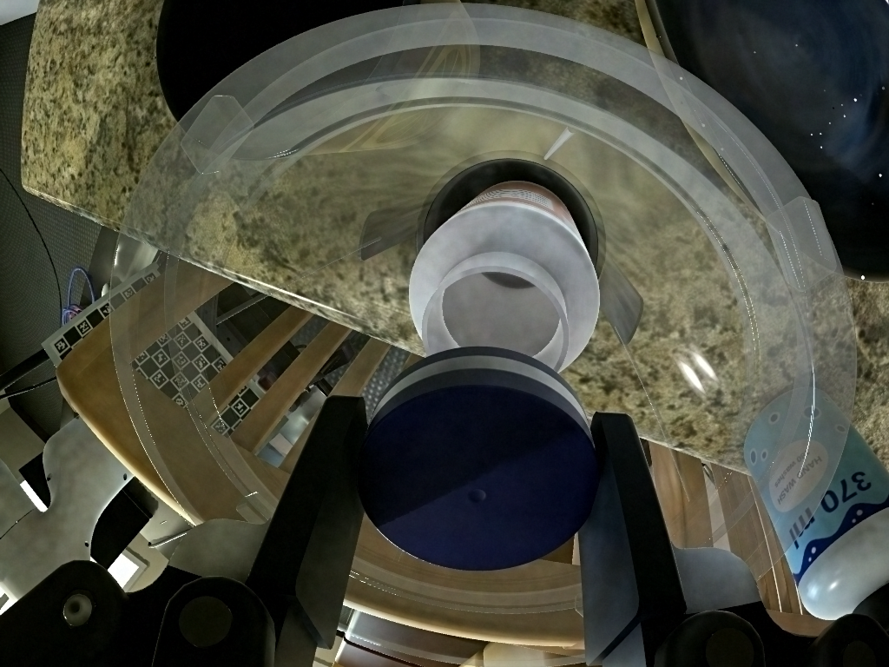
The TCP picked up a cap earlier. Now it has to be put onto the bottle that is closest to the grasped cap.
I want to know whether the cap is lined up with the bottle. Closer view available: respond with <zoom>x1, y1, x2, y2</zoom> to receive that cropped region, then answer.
<zoom>300, 160, 670, 530</zoom>
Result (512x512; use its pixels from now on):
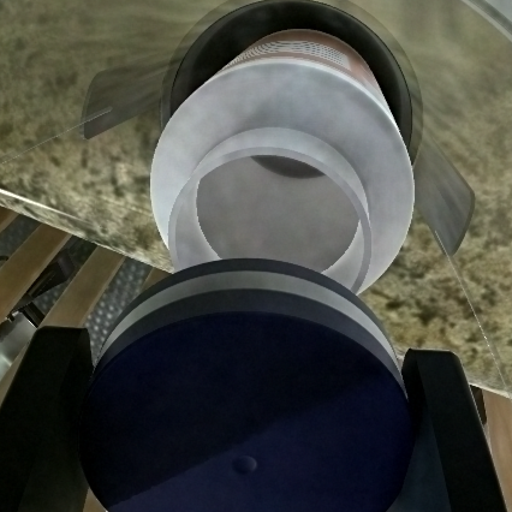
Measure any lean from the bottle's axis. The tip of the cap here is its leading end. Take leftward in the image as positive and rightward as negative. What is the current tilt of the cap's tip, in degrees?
6°
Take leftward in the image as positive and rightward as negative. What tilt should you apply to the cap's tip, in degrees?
-6°
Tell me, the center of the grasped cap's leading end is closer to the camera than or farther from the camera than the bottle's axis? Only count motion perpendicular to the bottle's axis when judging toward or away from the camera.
farther
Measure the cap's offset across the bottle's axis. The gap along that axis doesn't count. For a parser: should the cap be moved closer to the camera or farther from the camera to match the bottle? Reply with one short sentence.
It should be moved closer to the camera.
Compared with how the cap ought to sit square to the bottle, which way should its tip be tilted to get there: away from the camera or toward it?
Toward it
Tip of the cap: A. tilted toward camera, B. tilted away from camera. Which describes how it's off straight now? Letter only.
B
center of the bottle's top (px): [268, 247]
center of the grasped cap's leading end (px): [247, 398]
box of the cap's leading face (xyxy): [97, 256, 398, 505]
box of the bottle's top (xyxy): [167, 146, 371, 333]
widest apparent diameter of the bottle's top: 204 px
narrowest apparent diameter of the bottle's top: 184 px
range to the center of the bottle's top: 8.9 cm
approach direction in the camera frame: [0.21, -0.42, 0.88]
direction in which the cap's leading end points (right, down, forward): [0.09, -0.33, 0.94]
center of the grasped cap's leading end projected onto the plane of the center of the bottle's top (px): [266, 312]
